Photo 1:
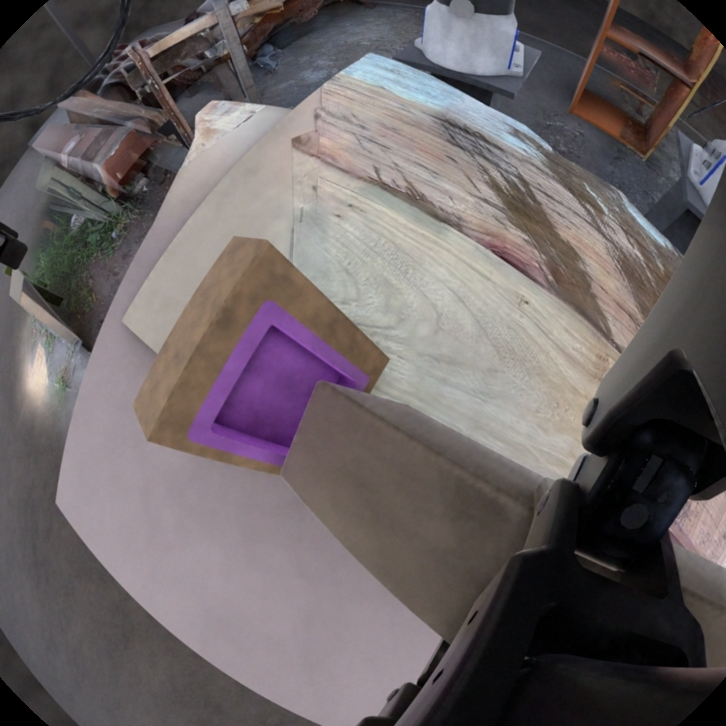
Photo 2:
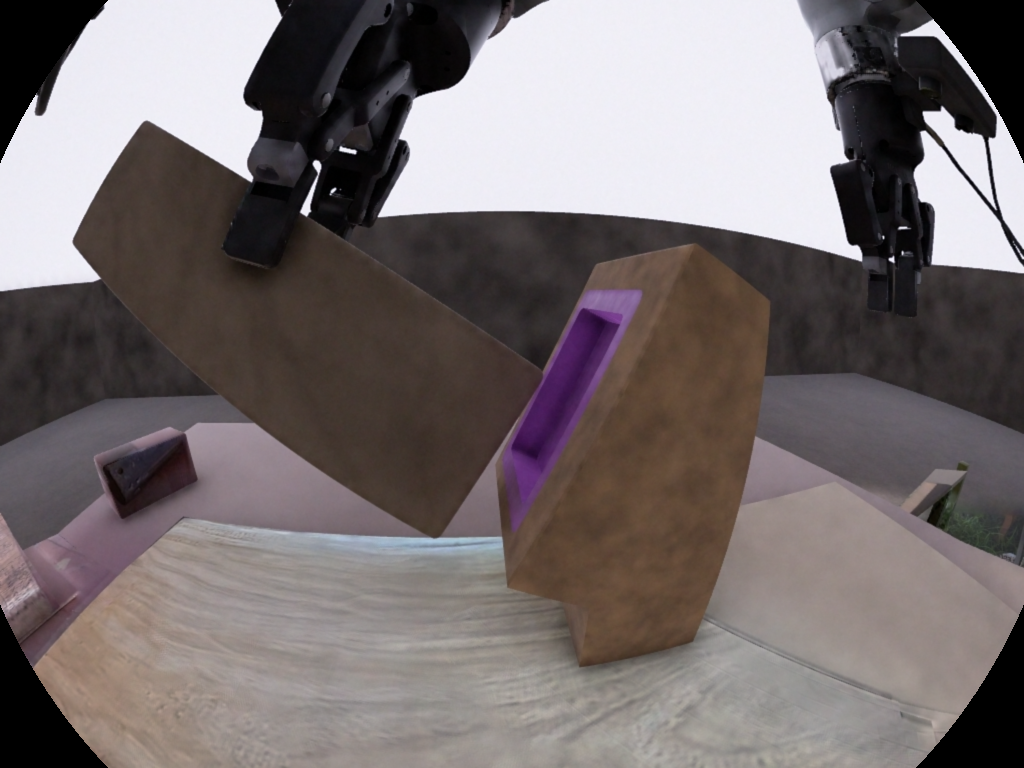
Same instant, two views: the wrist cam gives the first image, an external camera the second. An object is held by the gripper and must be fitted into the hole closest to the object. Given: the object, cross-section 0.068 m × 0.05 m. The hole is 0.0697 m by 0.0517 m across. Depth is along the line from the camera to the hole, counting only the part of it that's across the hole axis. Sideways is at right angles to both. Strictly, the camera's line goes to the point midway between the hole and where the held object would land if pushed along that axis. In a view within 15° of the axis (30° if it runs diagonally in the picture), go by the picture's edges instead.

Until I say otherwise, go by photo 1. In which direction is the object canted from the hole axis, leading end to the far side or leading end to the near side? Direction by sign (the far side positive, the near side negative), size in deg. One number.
8.4
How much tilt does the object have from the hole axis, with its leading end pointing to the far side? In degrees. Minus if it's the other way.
8.4
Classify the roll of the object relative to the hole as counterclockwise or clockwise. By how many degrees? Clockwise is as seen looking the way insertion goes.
12.0 deg counterclockwise
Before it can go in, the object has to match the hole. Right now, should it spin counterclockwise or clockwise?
clockwise
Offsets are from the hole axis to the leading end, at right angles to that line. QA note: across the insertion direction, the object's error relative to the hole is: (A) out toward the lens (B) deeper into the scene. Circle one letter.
B
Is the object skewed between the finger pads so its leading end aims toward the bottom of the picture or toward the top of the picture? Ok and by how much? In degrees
0.3 deg down
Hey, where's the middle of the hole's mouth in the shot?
(293, 404)
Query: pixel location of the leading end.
(348, 436)
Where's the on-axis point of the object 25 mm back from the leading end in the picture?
(381, 461)
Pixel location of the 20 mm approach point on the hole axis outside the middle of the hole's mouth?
(320, 423)
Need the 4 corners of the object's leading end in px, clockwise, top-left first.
(316, 378), (406, 404), (372, 477), (277, 474)
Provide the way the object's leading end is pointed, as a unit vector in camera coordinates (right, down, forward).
[-0.63, -0.30, 0.72]
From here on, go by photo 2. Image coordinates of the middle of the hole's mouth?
(557, 394)
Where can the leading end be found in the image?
(483, 446)
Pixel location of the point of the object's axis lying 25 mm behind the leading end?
(428, 412)
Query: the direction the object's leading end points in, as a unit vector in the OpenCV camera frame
[0.82, 0.54, 0.17]
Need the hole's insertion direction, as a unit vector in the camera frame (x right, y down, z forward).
[0.90, 0.41, 0.17]
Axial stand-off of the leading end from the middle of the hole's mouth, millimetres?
15.8 mm
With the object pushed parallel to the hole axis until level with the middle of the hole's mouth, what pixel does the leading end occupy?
(520, 461)
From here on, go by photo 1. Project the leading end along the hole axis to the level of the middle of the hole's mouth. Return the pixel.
(328, 422)
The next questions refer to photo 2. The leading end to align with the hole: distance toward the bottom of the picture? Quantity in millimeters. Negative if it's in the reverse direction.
-29.2
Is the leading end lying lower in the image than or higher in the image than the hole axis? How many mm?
29.2 mm lower
